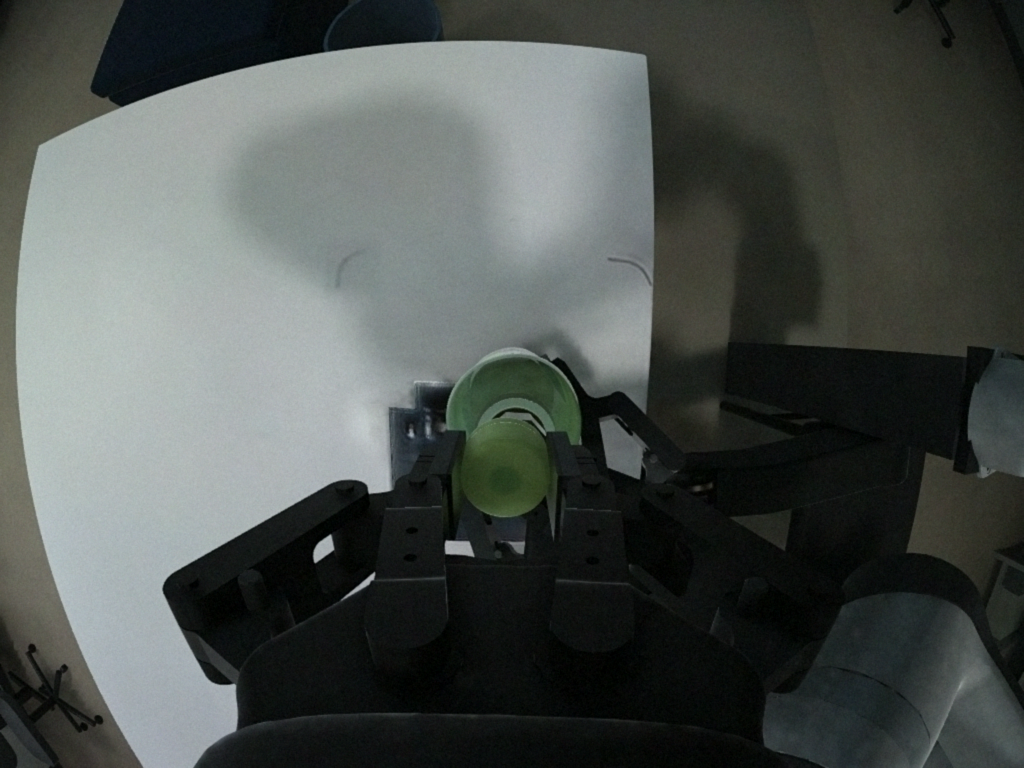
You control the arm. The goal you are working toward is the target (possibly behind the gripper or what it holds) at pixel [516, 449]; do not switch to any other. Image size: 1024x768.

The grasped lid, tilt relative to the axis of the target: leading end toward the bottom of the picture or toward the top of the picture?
Up
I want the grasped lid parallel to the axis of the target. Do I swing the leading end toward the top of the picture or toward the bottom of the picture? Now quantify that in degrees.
10 degrees down
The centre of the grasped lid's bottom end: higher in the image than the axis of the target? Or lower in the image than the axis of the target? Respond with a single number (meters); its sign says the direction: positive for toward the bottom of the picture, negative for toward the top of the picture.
0.0003
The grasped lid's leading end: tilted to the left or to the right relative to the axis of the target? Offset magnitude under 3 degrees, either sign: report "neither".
neither
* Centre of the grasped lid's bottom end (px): [505, 456]
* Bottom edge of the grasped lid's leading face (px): [506, 492]
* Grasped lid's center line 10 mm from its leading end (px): [505, 469]
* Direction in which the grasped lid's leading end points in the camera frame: [0.00, -0.28, 0.96]
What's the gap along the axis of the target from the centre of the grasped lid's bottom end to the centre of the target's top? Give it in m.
Can't tell exactly when looking along the axis: probably 0.0000 to 0.0130 m. A look from the side would settle it.
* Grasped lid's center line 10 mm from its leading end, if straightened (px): [505, 464]
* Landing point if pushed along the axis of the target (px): [505, 449]
